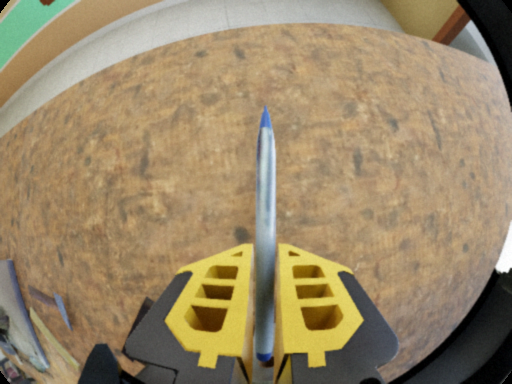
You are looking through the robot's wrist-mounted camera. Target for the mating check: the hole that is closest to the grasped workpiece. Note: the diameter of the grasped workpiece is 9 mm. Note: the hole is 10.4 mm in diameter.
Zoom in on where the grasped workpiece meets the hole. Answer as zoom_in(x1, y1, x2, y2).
zoom_in(220, 284, 320, 384)
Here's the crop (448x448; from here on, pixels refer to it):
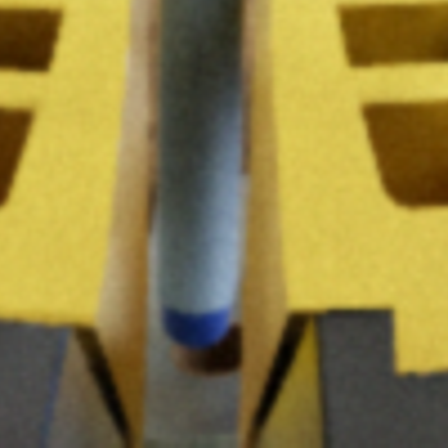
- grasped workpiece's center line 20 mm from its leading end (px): (198, 206)
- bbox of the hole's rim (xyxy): [175, 323, 261, 374]
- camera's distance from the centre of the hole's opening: 12.9 cm
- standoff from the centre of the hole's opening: 2.3 mm
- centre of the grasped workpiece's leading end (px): (195, 333)
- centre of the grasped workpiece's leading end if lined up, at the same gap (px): (216, 335)
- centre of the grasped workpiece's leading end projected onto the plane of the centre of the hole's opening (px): (197, 346)
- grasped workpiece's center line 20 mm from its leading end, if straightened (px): (169, 206)
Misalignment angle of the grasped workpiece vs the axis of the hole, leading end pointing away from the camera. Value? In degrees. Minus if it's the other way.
3
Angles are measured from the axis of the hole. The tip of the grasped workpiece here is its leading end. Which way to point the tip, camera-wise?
Toward the camera.
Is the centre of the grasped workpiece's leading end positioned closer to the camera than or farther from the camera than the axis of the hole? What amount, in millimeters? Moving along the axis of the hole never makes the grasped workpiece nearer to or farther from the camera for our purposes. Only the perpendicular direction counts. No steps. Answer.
1.1 mm farther
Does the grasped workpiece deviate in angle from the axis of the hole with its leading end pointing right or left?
left
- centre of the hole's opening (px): (218, 348)
